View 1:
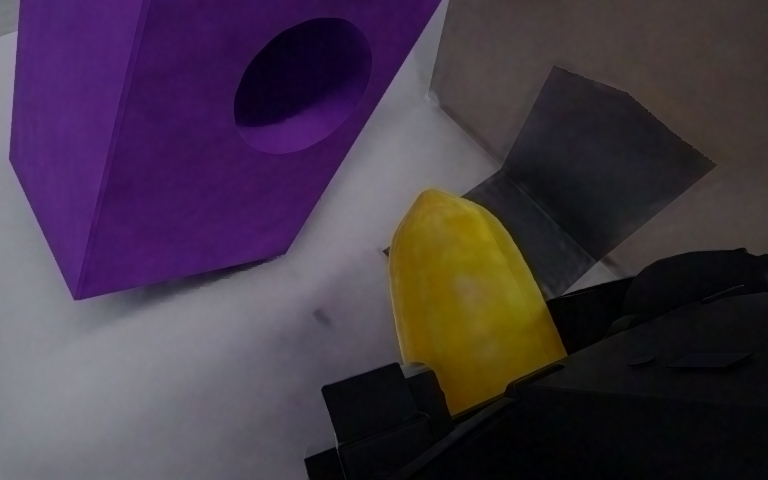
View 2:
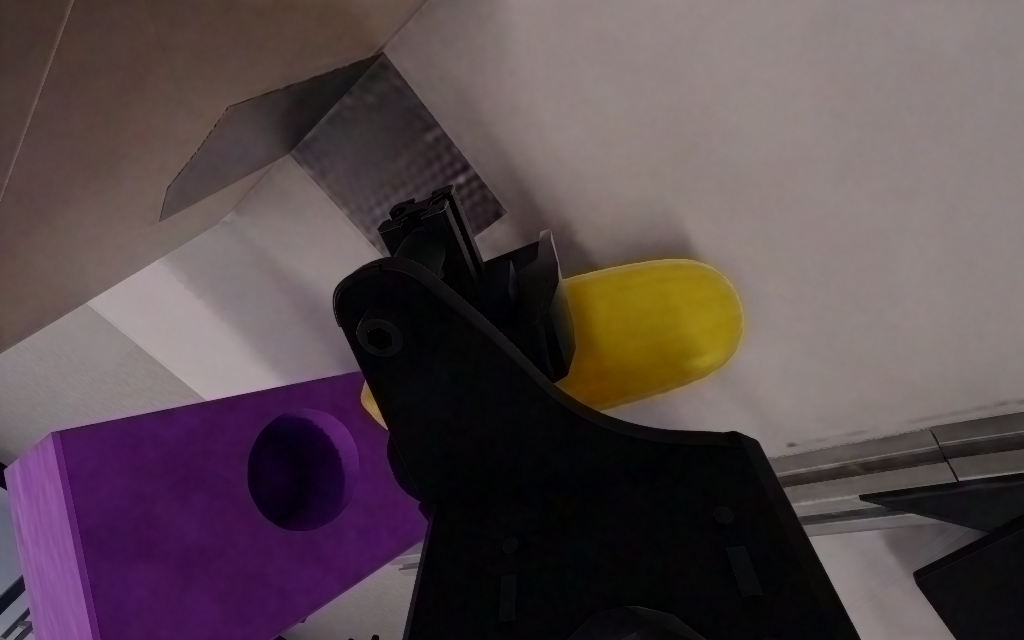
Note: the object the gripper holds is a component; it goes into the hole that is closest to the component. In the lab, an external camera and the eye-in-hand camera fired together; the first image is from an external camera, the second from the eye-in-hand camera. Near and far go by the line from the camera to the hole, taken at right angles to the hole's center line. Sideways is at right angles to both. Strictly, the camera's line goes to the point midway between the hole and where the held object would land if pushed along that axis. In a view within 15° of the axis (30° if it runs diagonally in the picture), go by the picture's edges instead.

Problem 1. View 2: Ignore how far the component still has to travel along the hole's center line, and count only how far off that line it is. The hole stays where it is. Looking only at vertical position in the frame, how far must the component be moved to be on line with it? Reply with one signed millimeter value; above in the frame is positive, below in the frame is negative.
-12 mm

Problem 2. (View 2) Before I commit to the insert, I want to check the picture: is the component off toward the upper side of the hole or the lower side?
It's off toward the upper side in the picture.

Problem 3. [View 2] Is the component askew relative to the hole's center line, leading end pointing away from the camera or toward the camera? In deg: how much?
Toward, 24°

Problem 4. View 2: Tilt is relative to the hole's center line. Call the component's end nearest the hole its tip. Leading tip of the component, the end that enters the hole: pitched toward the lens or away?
Toward the lens
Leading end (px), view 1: [427, 189]
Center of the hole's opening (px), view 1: [308, 93]
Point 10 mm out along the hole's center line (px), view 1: [333, 122]
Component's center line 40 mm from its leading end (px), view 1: [485, 371]
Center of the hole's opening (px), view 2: [308, 466]
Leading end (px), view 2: [362, 400]
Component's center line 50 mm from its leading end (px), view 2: [547, 352]
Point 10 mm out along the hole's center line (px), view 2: [328, 461]
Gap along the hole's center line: 31 mm
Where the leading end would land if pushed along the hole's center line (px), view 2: [298, 426]
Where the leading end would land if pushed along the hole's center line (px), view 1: [346, 99]

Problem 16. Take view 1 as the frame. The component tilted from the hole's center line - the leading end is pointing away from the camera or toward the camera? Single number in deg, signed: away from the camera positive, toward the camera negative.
-8

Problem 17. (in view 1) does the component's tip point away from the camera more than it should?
no
